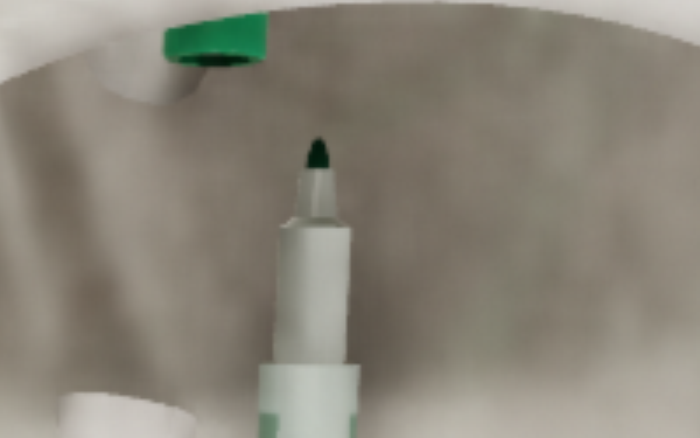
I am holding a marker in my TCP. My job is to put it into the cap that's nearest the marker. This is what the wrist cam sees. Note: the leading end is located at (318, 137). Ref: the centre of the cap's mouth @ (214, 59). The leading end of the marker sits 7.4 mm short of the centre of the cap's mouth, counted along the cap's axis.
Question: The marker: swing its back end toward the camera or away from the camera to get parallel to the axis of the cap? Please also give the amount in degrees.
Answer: Toward, 1 degree
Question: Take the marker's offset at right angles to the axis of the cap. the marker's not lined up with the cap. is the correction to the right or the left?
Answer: to the left
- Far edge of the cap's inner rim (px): (214, 65)
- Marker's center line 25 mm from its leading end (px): (307, 398)
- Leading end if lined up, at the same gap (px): (210, 138)
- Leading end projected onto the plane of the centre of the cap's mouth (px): (323, 57)
